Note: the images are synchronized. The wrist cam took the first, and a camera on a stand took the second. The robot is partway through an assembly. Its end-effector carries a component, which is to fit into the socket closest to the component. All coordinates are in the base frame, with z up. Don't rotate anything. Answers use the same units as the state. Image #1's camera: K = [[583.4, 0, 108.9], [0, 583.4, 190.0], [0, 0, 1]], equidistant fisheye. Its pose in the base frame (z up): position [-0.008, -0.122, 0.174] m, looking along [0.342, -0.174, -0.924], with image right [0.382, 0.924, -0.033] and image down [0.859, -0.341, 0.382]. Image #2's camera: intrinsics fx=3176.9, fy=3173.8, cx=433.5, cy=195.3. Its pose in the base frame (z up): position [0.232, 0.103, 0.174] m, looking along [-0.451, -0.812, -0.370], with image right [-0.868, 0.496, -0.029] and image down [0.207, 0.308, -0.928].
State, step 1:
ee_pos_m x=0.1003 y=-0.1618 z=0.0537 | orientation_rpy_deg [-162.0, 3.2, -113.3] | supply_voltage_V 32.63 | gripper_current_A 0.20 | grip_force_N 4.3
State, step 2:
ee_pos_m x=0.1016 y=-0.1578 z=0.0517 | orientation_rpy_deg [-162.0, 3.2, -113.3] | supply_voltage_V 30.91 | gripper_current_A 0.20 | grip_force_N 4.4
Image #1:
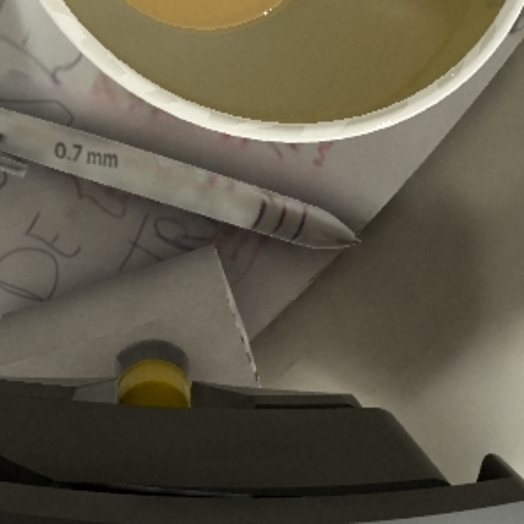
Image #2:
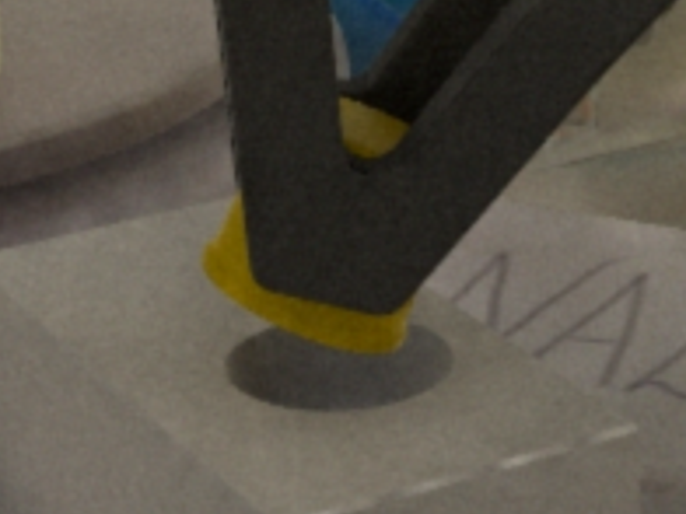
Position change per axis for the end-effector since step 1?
x=0.0013 y=0.0040 z=-0.0020
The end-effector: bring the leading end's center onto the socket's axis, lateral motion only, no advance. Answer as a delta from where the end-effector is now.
x=-0.0035 y=0.0008 z=0.0000
